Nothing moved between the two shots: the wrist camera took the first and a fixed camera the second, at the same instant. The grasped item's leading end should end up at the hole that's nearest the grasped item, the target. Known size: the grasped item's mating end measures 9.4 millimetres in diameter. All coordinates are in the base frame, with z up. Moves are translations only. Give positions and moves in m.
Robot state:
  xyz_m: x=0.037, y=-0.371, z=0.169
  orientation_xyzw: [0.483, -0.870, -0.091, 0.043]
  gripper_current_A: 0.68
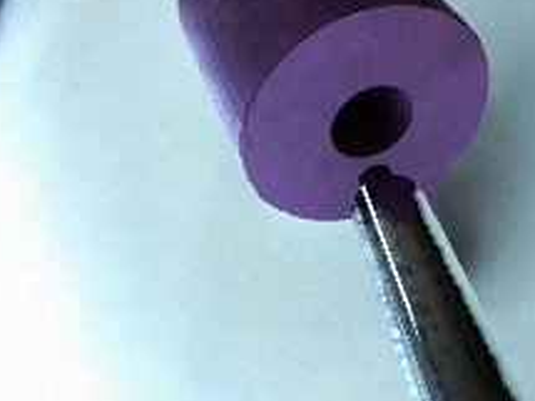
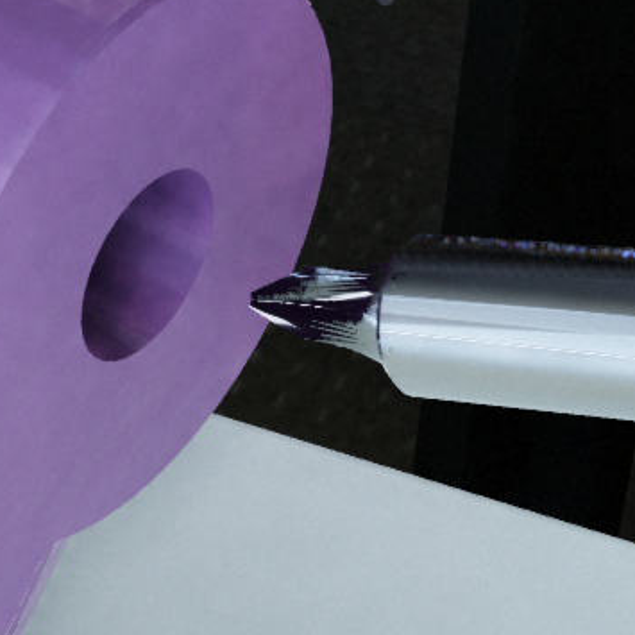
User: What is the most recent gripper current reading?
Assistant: 0.68 A
